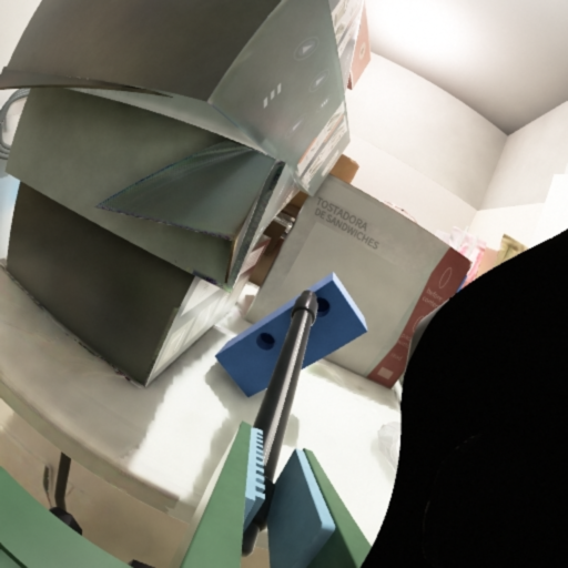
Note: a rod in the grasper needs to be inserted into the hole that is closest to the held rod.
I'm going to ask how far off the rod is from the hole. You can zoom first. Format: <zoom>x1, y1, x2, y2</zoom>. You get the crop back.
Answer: <zoom>240, 220, 360, 340</zoom>
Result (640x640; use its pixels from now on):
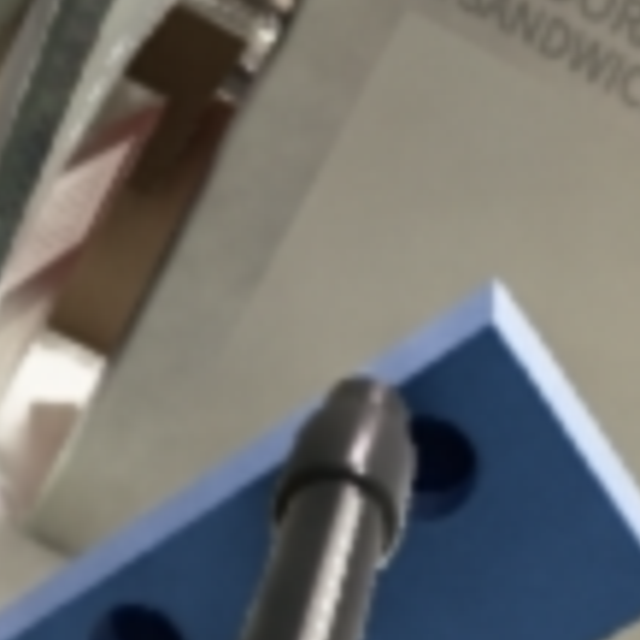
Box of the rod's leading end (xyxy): [323, 372, 408, 452]
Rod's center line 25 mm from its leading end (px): (346, 479)
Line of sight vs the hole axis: 17°
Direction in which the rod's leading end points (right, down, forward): [0.18, -0.34, 0.92]
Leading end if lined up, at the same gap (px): (423, 471)
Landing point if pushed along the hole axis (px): (366, 410)

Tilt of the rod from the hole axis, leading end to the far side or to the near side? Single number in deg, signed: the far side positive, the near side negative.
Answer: -7

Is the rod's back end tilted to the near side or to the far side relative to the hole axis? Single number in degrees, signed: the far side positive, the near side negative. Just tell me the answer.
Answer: 7

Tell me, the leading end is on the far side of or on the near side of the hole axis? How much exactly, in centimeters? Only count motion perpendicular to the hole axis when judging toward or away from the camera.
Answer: 0.7 cm to the near side
